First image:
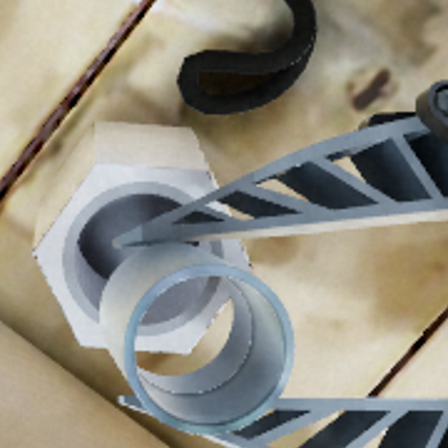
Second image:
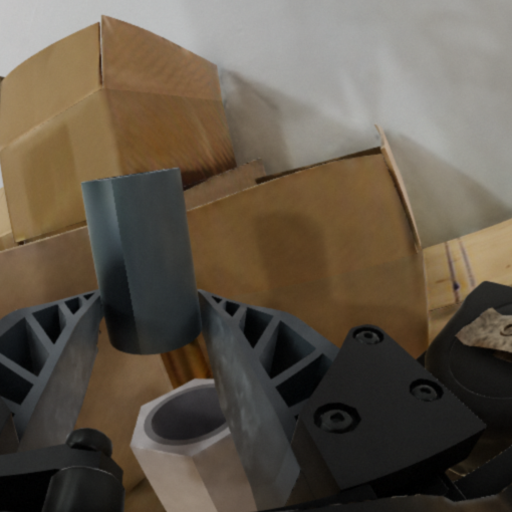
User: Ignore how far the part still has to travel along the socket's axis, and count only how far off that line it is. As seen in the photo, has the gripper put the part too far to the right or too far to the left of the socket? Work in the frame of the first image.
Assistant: It has put it too far to the right.
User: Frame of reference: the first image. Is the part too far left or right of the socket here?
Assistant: right
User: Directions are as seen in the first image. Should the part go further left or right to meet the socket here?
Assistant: left
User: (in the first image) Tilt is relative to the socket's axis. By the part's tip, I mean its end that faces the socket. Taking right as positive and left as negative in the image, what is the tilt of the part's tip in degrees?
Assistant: -5.9°
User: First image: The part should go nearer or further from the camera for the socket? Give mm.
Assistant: Nearer, 1.8 mm.
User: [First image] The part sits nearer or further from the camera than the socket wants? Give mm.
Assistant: Further, 1.8 mm.
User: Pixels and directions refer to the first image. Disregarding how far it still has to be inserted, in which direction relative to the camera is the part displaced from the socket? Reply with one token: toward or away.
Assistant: away
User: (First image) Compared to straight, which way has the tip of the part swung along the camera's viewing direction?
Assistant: Away from the camera
